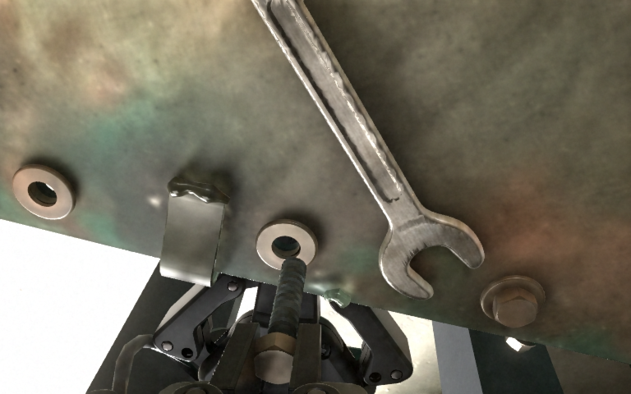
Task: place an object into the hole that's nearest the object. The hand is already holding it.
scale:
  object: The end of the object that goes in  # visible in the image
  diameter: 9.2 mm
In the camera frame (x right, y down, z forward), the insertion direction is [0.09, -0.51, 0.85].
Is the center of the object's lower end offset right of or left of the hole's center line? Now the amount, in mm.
right, 4.4 mm

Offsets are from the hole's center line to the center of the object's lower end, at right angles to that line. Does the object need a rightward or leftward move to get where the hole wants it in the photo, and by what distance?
Leftward, 4.4 mm
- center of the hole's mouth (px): (286, 247)
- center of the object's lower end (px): (294, 265)
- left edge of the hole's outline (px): (271, 244)
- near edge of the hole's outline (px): (288, 236)
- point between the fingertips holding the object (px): (279, 353)
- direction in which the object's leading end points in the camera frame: [0.08, -0.52, 0.85]
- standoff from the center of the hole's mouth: 9.0 mm
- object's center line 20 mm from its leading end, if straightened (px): (286, 303)
